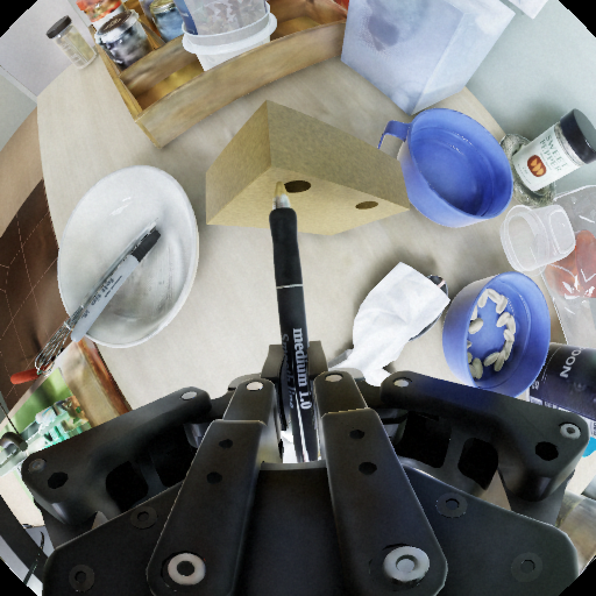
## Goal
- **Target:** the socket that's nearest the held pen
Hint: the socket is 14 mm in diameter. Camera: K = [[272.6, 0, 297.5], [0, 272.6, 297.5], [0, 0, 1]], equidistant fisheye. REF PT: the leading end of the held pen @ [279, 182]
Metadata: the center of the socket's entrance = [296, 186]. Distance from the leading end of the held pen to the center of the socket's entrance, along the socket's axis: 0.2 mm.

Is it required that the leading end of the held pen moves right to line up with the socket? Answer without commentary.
yes
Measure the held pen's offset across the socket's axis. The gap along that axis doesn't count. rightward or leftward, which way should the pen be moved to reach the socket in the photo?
rightward
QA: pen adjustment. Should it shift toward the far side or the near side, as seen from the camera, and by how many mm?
Far side, 7.2 mm
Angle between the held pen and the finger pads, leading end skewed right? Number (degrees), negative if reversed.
-1
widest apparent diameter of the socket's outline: 30 px
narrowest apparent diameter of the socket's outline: 12 px
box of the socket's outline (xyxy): [281, 180, 311, 192]
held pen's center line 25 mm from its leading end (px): [284, 235]
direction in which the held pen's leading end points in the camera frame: [-0.10, -1.00, 0.01]
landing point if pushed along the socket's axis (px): [279, 181]
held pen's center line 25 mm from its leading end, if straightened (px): [284, 235]
